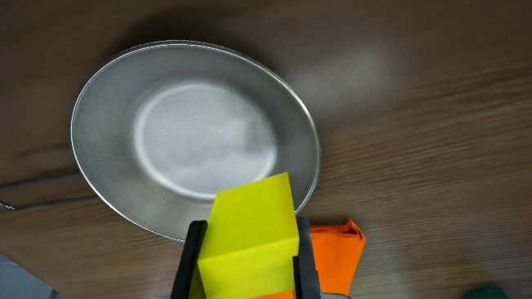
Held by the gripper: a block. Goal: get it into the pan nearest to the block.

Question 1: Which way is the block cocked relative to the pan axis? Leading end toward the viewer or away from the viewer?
Away

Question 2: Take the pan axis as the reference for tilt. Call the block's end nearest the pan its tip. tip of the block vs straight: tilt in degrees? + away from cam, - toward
+6°

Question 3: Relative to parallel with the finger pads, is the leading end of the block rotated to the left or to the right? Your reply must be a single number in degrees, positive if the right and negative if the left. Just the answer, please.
0

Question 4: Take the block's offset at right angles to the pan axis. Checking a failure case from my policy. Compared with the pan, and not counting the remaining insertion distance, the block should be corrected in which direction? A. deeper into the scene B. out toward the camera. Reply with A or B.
B

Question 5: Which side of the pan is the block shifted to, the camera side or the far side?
The far side, 4.6 mm.

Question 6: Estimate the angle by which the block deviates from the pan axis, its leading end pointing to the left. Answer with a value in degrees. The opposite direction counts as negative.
-3

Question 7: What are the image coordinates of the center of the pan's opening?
[199, 171]

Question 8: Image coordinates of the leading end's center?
[251, 203]

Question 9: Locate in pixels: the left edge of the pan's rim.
[77, 151]

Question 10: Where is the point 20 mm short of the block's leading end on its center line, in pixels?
[249, 233]

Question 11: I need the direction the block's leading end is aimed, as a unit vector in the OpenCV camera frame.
[0.03, -0.42, 0.90]

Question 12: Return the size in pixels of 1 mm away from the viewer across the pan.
1.4

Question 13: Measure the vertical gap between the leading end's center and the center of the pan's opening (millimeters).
13.9

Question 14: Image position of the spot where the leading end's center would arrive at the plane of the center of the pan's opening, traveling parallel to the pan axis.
[252, 185]
